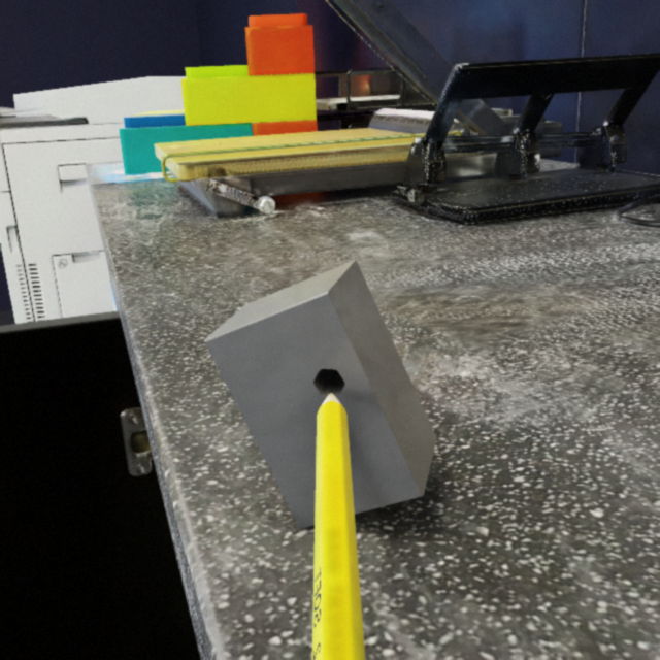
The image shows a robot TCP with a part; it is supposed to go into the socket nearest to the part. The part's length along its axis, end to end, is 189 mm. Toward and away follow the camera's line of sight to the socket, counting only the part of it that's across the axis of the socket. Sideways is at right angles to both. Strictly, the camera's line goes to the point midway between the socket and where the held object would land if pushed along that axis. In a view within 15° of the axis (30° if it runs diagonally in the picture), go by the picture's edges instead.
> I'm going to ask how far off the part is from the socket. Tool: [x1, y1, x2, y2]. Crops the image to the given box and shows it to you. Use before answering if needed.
[270, 340, 390, 460]
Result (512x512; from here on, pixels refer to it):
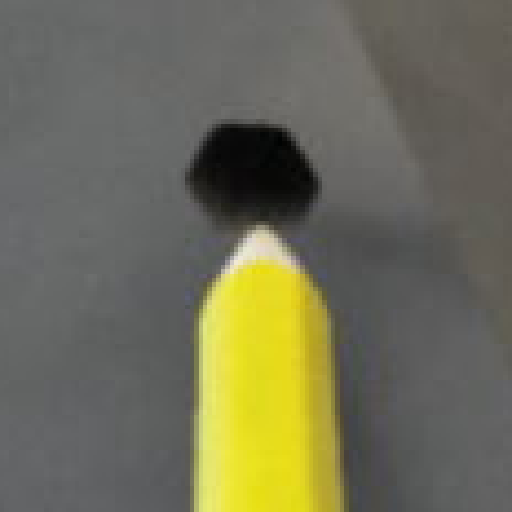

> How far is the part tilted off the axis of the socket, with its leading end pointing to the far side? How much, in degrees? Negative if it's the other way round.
+8.8

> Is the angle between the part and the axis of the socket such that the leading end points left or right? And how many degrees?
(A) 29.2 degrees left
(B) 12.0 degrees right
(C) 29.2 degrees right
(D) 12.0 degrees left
D

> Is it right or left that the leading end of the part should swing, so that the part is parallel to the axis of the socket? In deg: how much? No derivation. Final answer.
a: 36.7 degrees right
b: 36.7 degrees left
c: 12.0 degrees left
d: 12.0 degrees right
d

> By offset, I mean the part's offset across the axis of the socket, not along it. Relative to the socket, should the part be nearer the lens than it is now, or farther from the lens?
Nearer

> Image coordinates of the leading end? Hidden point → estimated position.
(261, 222)

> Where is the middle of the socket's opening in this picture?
(252, 182)

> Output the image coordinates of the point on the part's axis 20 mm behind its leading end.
(265, 362)

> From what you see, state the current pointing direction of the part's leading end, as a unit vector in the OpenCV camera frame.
[-0.01, -0.31, 0.95]

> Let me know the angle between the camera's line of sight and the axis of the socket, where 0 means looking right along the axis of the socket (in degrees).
27.9

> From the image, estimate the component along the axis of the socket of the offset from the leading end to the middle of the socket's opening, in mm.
1

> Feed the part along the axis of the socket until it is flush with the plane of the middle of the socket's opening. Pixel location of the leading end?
(263, 218)

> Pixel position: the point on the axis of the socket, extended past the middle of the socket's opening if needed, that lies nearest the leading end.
(250, 185)

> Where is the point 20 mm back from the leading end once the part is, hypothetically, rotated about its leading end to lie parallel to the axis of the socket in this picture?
(175, 368)

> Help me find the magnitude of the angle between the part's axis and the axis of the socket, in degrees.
14.8
